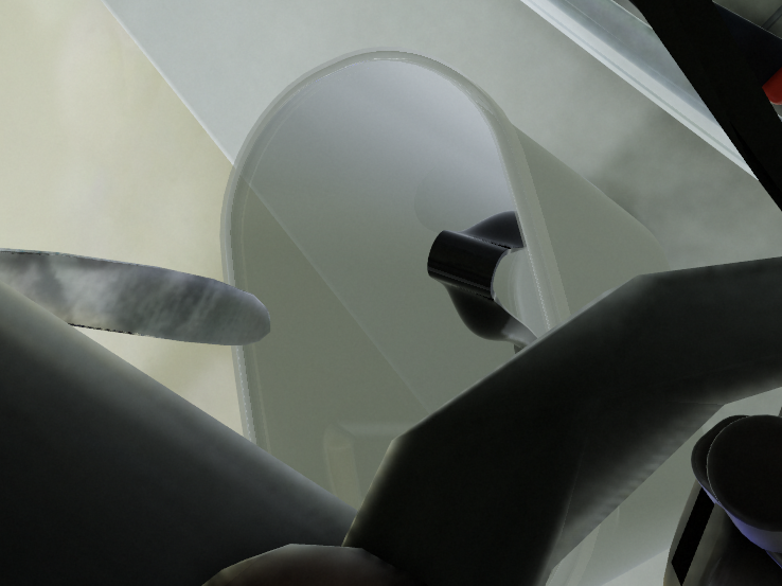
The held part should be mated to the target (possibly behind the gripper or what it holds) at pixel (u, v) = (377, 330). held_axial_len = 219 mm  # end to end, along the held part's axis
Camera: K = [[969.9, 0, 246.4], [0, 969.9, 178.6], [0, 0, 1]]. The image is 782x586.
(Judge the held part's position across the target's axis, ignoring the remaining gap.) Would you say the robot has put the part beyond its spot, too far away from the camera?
Yes

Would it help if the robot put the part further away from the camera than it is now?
No

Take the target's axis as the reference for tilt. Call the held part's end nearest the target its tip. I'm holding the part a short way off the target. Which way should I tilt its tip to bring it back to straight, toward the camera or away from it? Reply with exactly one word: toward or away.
away

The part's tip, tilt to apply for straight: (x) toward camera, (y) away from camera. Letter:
y

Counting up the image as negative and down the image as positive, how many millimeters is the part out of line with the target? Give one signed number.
+4.6 mm

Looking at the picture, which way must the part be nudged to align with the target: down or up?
Up

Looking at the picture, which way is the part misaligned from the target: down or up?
Down
